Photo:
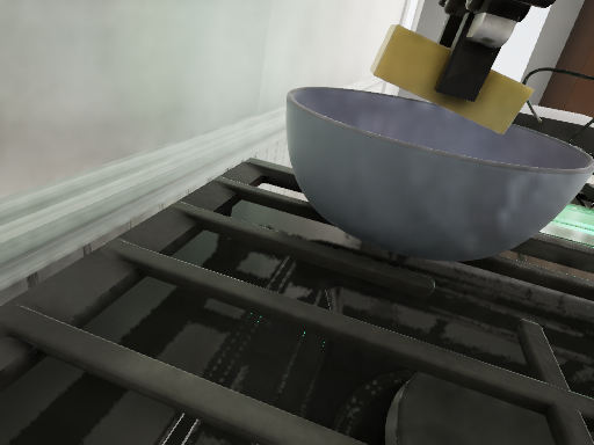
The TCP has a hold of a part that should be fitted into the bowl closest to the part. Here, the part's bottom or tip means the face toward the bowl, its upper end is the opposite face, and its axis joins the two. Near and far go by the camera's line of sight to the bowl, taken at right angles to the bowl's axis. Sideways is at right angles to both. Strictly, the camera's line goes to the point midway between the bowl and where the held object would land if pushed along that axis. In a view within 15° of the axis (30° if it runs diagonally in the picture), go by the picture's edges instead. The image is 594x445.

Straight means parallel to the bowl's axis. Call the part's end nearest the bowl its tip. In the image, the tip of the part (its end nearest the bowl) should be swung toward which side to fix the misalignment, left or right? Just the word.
right
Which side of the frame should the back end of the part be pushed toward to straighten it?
Left
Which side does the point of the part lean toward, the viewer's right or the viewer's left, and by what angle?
The viewer's left, 13°
